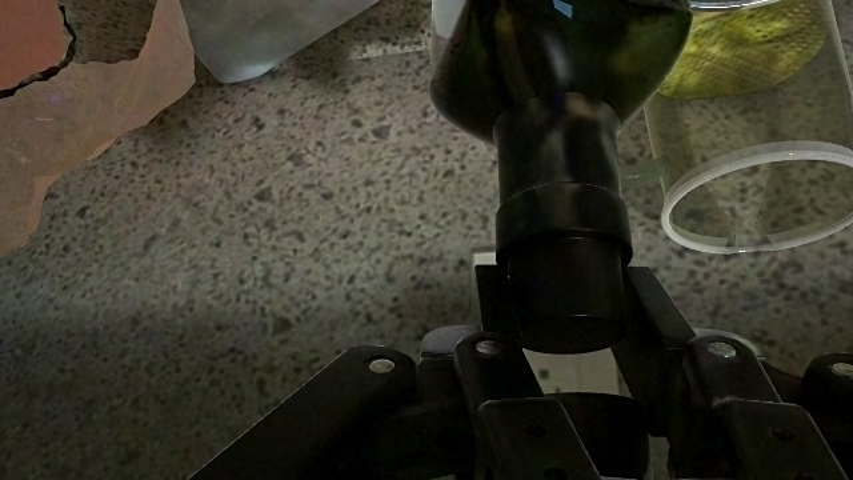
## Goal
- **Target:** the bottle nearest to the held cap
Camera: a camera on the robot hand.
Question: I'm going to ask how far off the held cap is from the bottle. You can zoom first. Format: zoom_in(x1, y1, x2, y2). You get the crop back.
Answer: zoom_in(460, 280, 660, 480)
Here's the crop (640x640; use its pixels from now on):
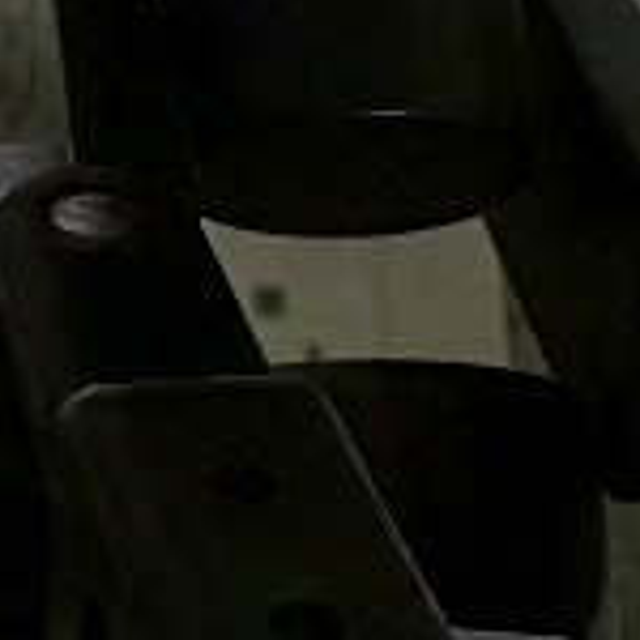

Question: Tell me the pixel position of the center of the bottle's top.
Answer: [346, 183]

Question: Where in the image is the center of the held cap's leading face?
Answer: [355, 409]

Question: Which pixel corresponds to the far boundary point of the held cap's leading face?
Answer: [358, 454]

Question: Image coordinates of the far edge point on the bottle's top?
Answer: [350, 241]

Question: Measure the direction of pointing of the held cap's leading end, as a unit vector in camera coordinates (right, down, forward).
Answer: [0.02, -0.90, 0.43]

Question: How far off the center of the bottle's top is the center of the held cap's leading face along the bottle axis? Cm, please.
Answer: 1.37 cm

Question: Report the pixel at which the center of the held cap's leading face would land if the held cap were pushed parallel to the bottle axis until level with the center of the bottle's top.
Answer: [343, 210]

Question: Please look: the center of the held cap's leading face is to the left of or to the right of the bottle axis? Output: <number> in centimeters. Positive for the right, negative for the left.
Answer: -0.03

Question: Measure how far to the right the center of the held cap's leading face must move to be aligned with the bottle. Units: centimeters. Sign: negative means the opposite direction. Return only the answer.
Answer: 0.03

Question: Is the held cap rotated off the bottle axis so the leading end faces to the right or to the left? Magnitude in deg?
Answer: 0.2° left

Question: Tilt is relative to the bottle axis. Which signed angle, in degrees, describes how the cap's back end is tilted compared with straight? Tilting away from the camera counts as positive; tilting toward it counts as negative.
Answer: +1.8°

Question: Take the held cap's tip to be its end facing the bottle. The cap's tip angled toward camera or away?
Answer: toward

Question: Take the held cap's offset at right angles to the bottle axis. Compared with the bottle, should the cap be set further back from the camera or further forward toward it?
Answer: Further forward

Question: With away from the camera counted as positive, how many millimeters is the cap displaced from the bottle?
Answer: 5.4 mm

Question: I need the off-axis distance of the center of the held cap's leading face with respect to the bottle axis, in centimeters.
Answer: 0.54
